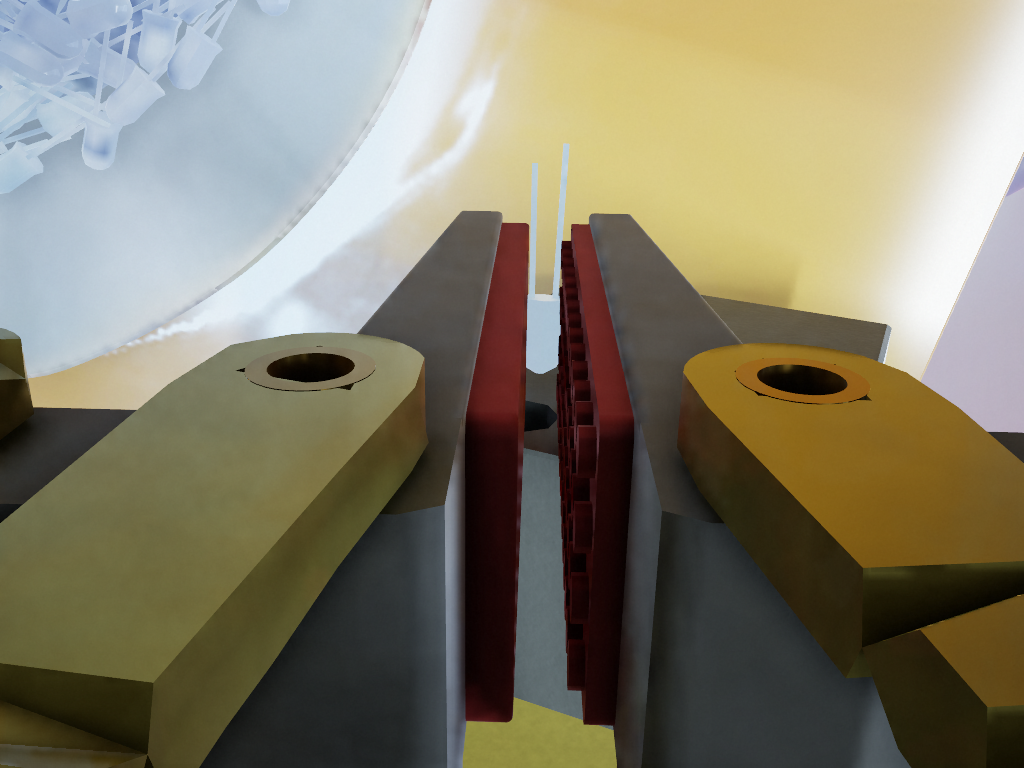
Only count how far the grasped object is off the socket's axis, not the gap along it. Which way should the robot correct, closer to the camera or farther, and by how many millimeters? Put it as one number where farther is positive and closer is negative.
+6.4 mm

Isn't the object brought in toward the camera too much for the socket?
Yes

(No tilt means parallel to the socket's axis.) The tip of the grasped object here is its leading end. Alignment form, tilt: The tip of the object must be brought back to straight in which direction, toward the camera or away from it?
The tip must be brought back 11° away from the camera.

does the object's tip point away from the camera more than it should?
no

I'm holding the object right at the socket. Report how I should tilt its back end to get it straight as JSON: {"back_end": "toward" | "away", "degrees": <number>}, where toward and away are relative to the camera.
{"back_end": "toward", "degrees": 11}

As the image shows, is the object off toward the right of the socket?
Yes

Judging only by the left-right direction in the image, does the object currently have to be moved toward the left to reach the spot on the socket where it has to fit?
Yes
